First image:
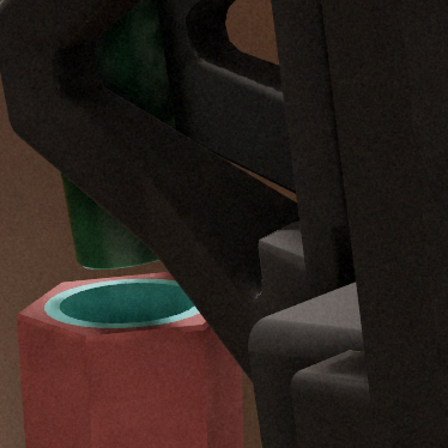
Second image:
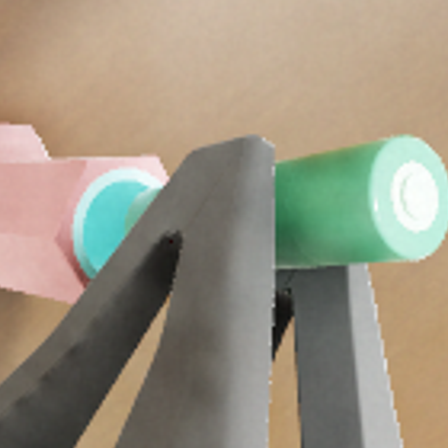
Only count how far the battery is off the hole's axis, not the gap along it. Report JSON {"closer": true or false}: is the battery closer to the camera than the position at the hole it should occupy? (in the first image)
{"closer": false}
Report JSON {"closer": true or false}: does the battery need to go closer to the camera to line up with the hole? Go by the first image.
{"closer": true}
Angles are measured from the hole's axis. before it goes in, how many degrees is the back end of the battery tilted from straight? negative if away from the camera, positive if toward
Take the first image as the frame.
-3°
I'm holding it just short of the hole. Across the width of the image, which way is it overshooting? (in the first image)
To the right.
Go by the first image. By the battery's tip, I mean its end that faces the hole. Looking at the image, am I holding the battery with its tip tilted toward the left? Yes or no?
No
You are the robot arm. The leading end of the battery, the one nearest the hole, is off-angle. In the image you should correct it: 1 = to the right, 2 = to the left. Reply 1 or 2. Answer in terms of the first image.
2
